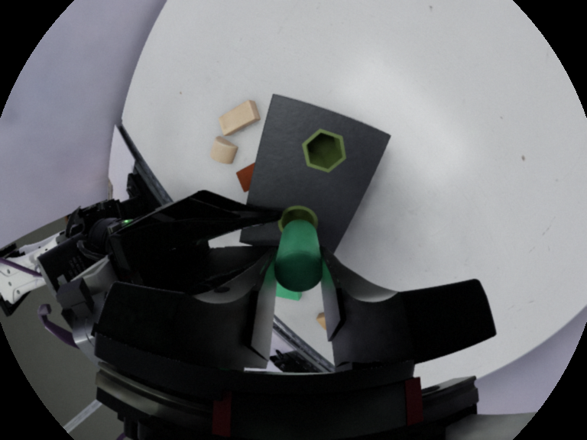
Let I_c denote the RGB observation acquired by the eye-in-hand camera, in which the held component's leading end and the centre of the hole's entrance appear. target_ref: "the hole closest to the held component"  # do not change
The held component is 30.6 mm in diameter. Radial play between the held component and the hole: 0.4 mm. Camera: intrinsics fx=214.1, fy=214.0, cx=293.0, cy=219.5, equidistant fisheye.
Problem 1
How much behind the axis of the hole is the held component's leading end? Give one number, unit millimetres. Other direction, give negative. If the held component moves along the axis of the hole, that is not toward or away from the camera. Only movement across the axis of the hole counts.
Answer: 0

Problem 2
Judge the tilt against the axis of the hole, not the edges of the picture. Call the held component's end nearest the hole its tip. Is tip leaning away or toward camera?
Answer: away

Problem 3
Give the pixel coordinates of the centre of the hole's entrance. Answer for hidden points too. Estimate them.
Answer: (298, 223)

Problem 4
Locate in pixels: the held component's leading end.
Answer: (299, 235)

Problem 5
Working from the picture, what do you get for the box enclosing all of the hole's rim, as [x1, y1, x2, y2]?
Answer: [281, 208, 314, 236]

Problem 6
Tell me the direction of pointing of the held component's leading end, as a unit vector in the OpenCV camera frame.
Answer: [0.03, -0.29, 0.96]

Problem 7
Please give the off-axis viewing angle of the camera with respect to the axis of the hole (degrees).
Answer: 34.0 deg

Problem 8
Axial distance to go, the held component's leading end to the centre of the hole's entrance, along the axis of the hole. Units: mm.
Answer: 19 mm

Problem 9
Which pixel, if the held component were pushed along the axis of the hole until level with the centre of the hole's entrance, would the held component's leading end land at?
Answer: (299, 223)

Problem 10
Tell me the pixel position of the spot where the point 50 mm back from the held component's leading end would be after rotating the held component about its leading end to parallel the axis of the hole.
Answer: (298, 279)

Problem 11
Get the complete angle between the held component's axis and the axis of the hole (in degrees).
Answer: 16.4 deg
